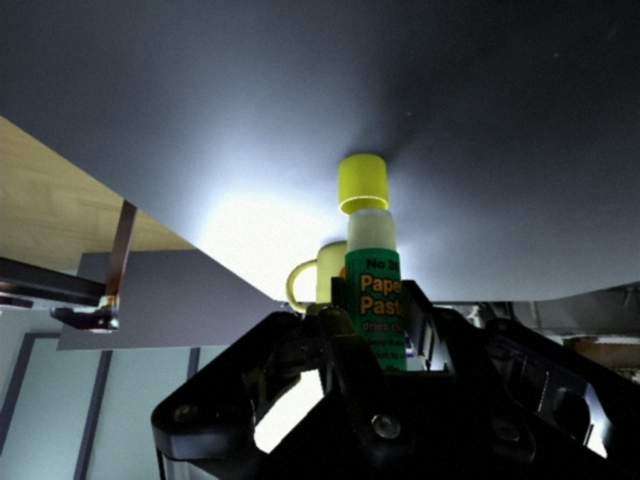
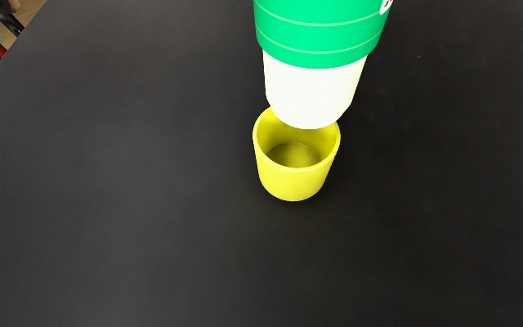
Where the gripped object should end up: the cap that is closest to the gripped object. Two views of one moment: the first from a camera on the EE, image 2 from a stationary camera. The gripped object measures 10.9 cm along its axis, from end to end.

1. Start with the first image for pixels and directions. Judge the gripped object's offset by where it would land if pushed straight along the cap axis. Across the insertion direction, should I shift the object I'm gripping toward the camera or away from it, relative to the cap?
I should shift it away from the camera.
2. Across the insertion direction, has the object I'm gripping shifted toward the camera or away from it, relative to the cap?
It has shifted toward the camera.
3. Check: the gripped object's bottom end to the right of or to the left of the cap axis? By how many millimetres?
right, 3.8 mm
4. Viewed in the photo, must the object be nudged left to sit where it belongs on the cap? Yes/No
Yes
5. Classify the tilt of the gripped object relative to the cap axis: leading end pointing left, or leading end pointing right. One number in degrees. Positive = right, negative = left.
1
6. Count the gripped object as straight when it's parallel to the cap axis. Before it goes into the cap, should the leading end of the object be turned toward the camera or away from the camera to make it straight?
toward
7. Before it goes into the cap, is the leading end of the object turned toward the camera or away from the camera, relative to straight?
away
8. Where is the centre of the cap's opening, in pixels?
[363, 207]
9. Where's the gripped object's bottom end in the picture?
[370, 216]
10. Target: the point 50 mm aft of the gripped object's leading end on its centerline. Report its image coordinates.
[373, 302]
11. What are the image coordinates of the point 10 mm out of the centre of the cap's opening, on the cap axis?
[364, 222]
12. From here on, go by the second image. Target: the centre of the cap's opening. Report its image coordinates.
[296, 132]
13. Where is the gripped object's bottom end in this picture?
[307, 100]
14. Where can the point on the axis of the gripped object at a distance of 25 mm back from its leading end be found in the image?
[316, 26]
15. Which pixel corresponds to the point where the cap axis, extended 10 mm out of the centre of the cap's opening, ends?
[298, 114]
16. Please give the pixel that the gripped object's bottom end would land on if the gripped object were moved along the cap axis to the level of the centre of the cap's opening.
[304, 117]
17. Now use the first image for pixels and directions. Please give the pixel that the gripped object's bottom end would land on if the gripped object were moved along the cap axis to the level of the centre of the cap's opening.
[369, 202]
